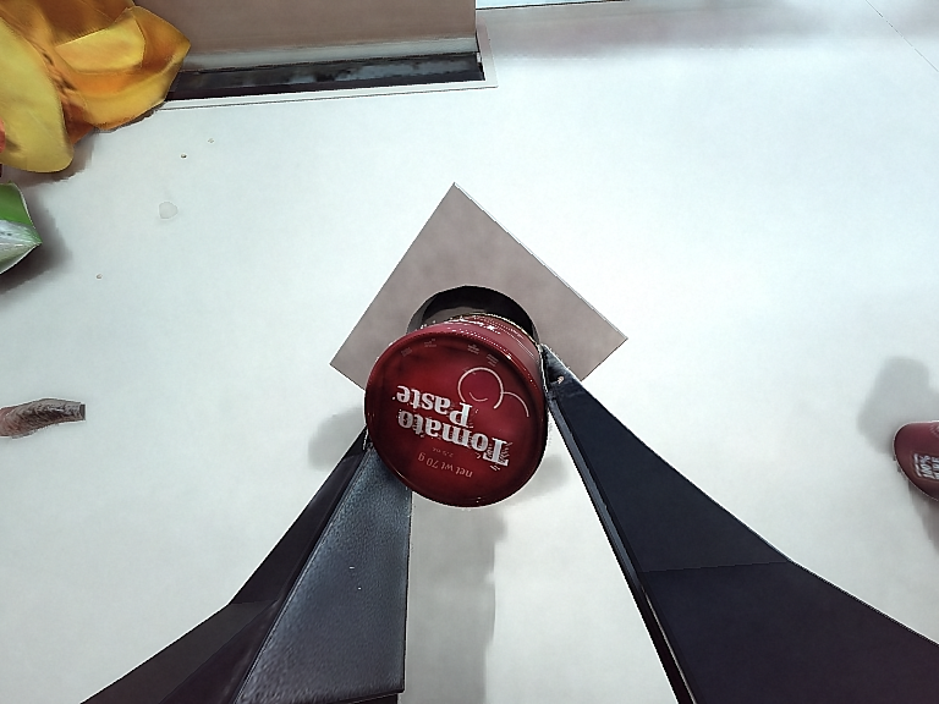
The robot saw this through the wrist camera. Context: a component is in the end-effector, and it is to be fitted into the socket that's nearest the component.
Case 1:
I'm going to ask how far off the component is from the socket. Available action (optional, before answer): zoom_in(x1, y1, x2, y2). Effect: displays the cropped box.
zoom_in(310, 280, 580, 550)
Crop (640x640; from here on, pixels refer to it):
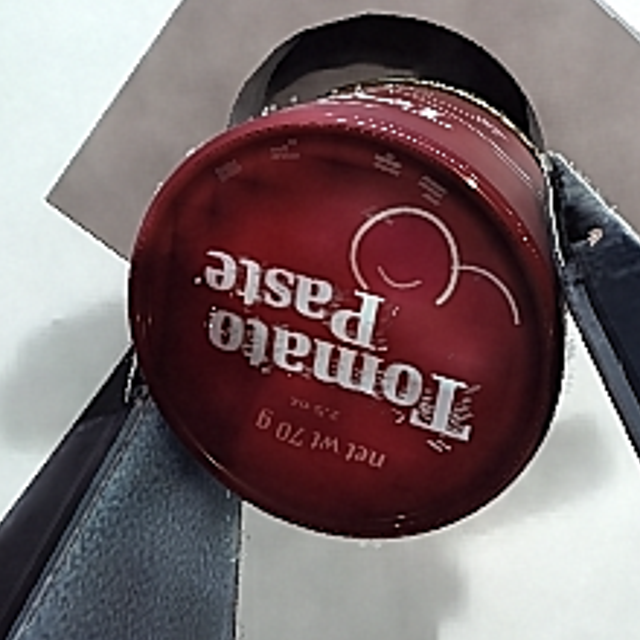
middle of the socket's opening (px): (384, 178)
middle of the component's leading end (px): (401, 240)
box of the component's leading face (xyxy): [251, 76, 571, 388]
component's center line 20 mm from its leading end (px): (368, 282)
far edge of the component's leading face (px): (369, 380)
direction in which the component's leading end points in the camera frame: [0.26, -0.20, 0.95]
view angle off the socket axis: 19°
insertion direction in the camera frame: [0.09, -0.30, 0.95]
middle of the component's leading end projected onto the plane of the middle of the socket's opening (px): (403, 223)
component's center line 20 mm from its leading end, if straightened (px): (392, 297)

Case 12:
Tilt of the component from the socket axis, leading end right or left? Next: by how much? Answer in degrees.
right, 10°

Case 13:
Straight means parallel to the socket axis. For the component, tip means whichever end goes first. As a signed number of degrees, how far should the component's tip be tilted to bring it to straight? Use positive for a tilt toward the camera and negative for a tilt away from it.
+4°

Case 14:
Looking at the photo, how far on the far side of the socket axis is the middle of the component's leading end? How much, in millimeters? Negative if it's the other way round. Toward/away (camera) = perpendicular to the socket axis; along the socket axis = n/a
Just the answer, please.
7.6

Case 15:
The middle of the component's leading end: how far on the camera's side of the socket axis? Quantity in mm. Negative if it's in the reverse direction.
-7.6
